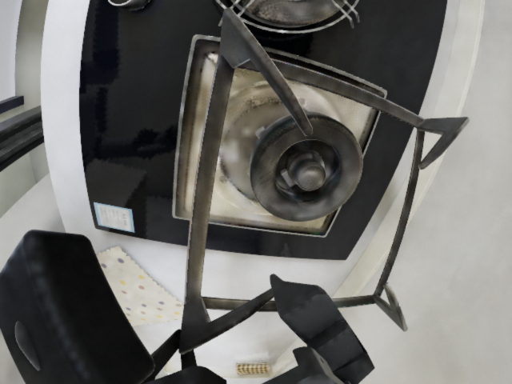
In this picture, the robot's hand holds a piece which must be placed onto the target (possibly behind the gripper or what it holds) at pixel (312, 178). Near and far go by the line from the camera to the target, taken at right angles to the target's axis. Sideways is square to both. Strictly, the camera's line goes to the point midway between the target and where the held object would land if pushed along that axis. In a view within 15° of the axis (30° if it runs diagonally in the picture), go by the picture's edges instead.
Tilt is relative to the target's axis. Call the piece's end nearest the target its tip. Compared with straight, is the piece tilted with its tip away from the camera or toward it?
It's tilted with its tip away from the camera.
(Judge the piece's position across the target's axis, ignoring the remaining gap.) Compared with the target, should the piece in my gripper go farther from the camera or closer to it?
It should go closer to the camera.
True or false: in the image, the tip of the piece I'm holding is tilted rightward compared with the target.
False
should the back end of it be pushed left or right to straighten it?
left
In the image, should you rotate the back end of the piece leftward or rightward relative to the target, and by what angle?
Leftward, 16°
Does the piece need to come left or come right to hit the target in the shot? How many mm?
Right, 2.1 mm
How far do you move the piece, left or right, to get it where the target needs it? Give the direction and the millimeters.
2.1 mm right
